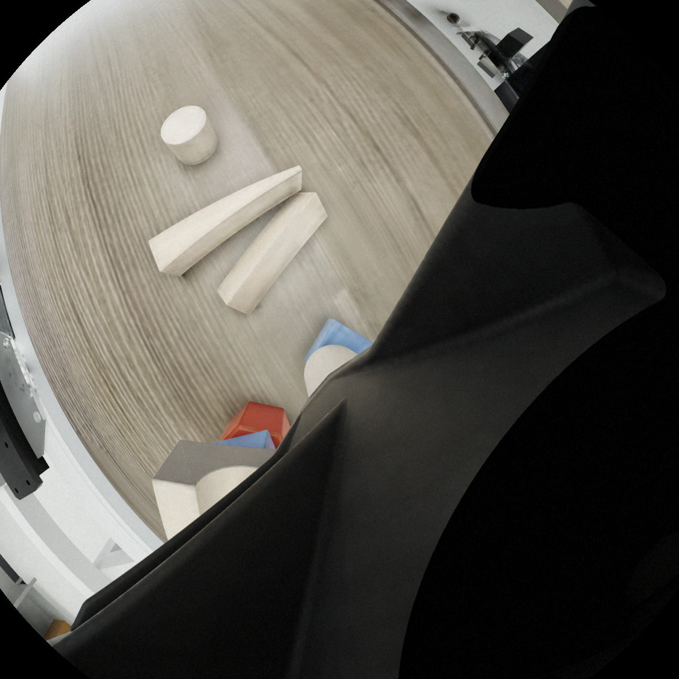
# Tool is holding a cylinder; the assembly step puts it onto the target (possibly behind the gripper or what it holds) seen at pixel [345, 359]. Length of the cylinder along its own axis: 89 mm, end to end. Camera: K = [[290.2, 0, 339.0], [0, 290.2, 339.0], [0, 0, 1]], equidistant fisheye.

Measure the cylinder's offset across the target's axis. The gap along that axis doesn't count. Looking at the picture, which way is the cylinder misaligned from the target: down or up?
Down

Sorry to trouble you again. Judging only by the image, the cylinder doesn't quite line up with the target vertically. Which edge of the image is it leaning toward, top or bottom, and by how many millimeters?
Bottom, 7 mm

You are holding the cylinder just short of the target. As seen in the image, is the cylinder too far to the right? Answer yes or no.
No

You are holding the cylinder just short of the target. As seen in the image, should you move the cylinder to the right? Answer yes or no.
Yes
